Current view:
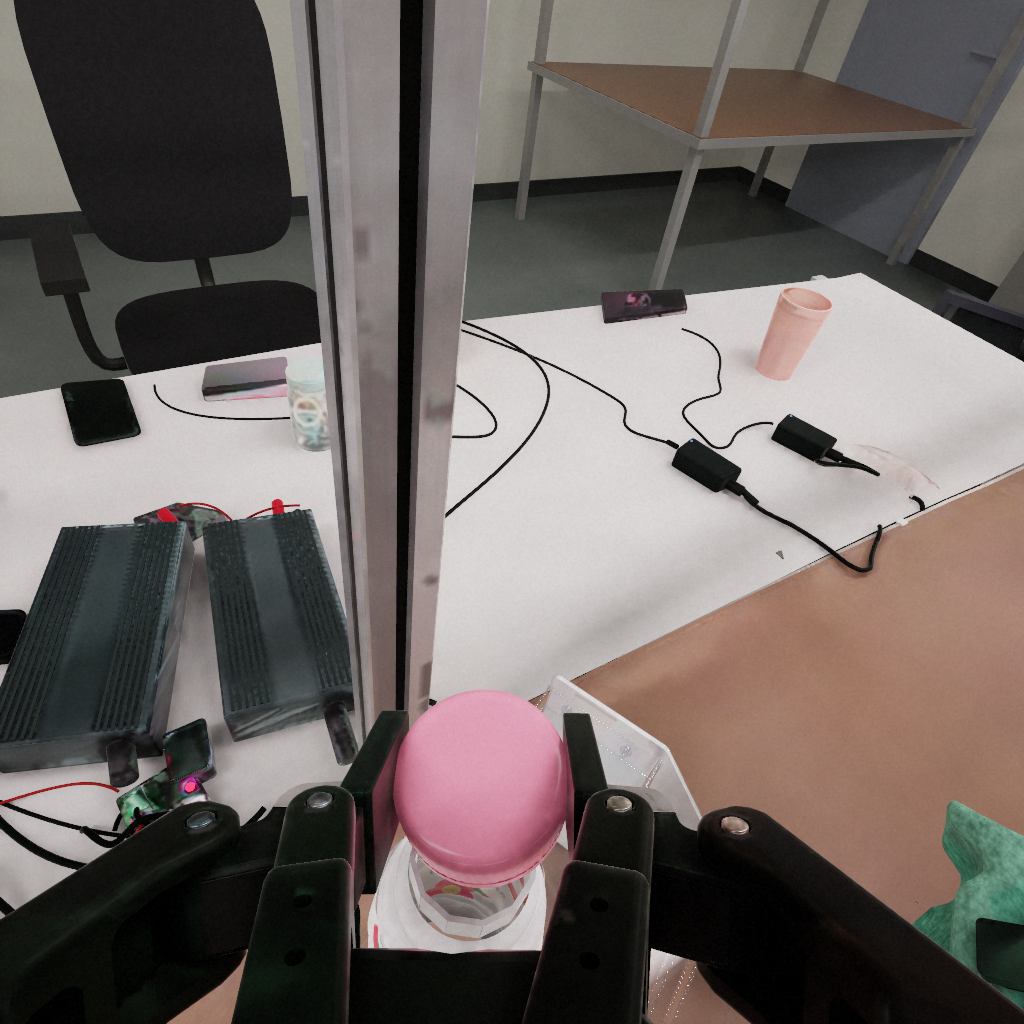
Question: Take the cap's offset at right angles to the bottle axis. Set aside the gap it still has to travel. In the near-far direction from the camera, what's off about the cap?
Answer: It's too far from the camera.
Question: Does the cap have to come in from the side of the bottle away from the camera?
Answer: Yes
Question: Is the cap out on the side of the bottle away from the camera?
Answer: Yes
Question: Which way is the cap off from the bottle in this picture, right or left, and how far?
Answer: Left, 1.3 mm
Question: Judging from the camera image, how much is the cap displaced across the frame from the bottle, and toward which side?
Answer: 1.3 mm toward the left
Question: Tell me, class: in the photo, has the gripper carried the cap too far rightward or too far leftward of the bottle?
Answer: It has carried it too far leftward.
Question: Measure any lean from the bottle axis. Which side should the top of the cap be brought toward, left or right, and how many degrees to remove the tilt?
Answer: Right, 7°
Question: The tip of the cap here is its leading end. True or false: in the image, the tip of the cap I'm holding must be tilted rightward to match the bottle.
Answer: False
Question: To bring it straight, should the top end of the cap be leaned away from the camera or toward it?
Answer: Lean it 7 degrees away from the camera.
